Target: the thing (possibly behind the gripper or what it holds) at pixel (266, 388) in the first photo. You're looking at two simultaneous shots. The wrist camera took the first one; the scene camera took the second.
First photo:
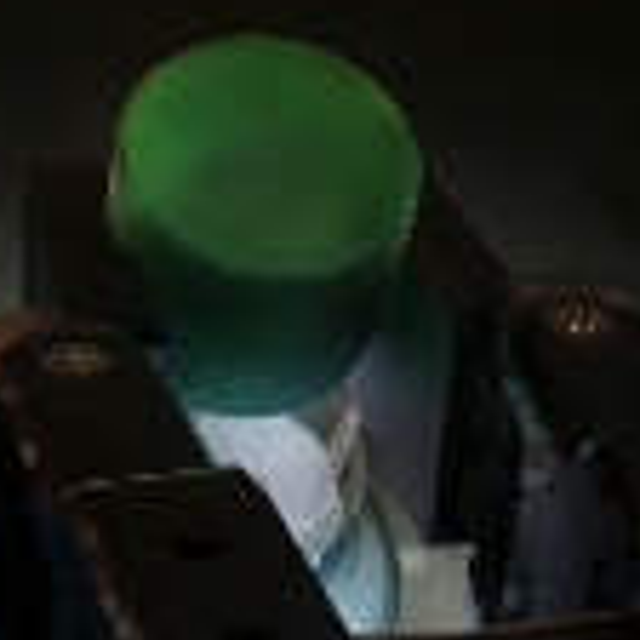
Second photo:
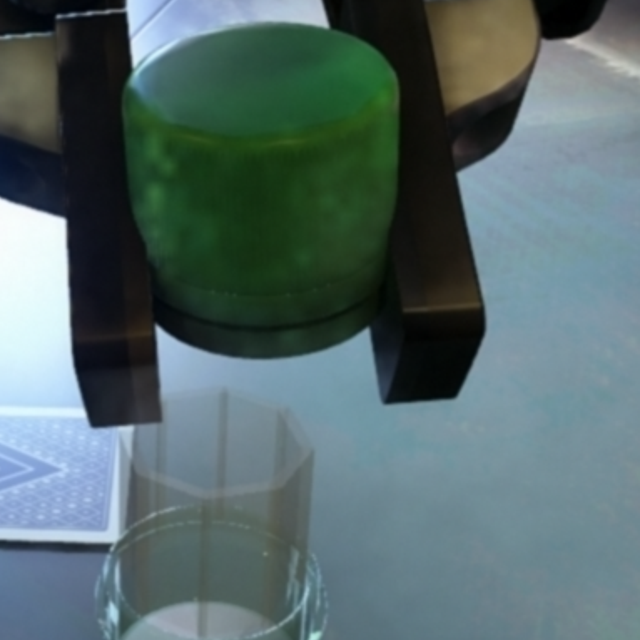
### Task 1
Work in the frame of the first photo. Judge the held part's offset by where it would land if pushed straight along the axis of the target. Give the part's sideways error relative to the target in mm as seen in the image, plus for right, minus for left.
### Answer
-4.3 mm
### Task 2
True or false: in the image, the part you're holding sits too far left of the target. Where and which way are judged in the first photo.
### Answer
True
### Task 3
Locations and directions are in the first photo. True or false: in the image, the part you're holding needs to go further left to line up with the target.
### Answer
False
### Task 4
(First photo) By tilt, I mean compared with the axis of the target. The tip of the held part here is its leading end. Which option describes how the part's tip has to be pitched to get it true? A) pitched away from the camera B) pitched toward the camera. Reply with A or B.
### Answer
A
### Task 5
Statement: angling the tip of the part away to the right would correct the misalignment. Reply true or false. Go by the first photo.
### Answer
true
